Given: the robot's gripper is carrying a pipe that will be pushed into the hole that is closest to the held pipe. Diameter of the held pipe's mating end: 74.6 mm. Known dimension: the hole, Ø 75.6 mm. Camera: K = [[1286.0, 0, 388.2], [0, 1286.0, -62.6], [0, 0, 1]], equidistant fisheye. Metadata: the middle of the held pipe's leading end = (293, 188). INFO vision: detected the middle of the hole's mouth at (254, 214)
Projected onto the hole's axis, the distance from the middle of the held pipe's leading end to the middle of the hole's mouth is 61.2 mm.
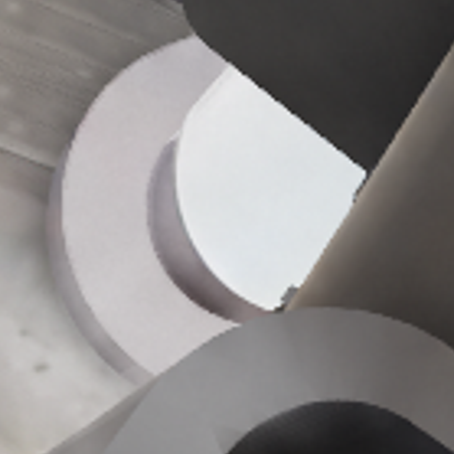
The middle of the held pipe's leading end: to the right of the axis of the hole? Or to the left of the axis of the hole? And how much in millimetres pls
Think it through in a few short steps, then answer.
Leading end at (293, 188), hole at (254, 214)
Gap along the axis ≈ 61.2 mm
Pushed straight in, it lands at (229, 234)
Its miss has a component of 24.6 px to the left
Scale that way ≈ 2.89 px/mm
Offset = 24.6 / 2.89 = 8.5 mm
=> left, 8.5 mm
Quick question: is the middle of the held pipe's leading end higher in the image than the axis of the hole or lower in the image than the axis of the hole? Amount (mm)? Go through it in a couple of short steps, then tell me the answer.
Leading end at (293, 188), hole at (254, 214)
Gap along the axis ≈ 61.2 mm
Pushed straight in, it lands at (229, 234)
Its miss has a component of 23.2 px toward the bottom of the picture
Scale that way ≈ 2.91 px/mm
Offset = 23.2 / 2.91 = 8.0 mm
=> lower, 8.0 mm
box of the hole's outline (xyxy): [145, 106, 357, 326]
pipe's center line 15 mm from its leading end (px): (313, 173)
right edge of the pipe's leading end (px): (410, 203)
